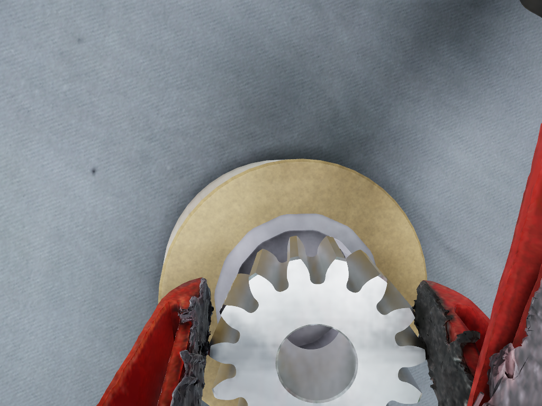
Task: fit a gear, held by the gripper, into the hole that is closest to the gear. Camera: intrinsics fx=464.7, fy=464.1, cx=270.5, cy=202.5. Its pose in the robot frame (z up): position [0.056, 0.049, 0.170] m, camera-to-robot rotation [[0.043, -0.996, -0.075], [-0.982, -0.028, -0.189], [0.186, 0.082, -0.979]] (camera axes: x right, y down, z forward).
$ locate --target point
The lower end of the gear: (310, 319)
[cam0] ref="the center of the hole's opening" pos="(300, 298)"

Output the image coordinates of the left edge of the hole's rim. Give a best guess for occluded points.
(231, 301)

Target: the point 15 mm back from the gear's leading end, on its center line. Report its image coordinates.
(313, 342)

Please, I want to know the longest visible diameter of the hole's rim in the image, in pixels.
138

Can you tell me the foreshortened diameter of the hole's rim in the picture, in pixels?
130

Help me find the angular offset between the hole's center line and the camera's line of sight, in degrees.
22

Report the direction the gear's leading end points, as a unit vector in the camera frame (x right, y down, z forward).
[0.04, -0.09, 1.00]

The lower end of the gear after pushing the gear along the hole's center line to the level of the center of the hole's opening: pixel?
(285, 288)

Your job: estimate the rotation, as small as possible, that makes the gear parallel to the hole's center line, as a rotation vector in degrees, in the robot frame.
[13, 1, 0]

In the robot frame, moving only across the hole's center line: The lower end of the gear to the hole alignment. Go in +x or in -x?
-x

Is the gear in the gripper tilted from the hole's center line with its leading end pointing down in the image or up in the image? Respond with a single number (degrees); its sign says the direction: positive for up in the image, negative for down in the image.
0

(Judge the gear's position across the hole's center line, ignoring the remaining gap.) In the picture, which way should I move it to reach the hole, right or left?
right

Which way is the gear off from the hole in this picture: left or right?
left

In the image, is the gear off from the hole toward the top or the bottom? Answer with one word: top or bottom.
top

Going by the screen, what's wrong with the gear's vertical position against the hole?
It's high

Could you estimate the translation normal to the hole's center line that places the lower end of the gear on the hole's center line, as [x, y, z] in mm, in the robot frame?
[-3.1, -5.1, 0.0]

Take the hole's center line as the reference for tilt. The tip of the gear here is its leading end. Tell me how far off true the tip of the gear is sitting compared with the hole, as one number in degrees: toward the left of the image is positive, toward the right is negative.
-13°

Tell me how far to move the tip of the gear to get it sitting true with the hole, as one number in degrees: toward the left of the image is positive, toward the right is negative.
13°

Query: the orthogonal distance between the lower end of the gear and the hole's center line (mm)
5.9
